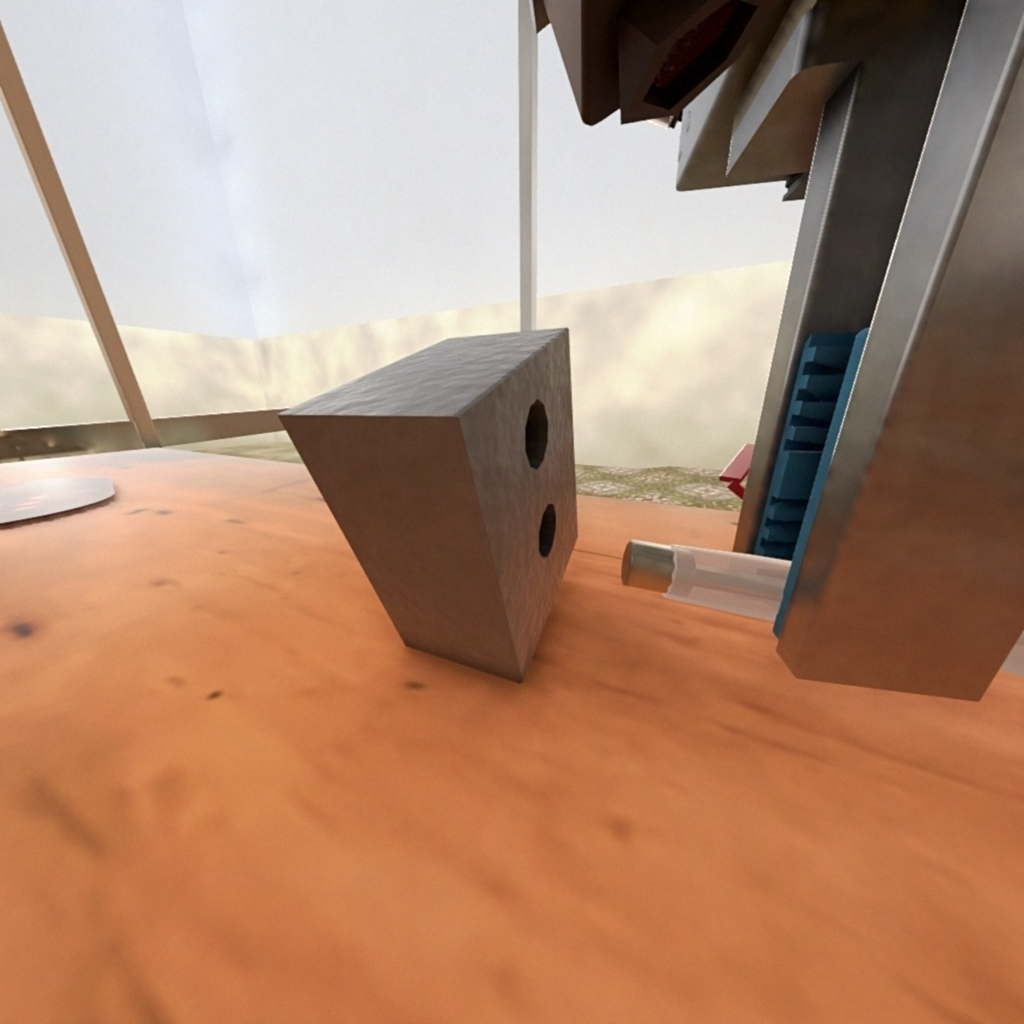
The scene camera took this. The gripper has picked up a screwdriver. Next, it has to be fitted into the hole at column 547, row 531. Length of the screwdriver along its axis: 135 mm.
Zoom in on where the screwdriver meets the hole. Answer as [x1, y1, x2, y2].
[490, 370, 900, 780]
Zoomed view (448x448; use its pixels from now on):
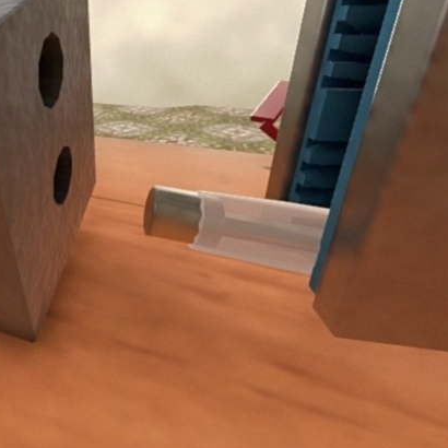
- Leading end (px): [148, 210]
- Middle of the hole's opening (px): [63, 176]
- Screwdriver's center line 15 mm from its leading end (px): [241, 227]
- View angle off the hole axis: 74°
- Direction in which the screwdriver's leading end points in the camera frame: [-0.98, -0.16, 0.14]
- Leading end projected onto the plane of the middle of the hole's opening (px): [46, 194]

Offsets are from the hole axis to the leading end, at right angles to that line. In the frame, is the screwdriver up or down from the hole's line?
It's down from the line in the frame.

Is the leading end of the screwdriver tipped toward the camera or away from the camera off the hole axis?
Toward

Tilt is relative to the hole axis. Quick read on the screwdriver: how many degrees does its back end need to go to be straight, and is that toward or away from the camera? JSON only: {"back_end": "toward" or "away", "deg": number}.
{"back_end": "toward", "deg": 15}

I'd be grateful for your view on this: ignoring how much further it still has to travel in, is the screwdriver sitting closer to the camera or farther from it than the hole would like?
closer

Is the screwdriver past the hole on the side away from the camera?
No
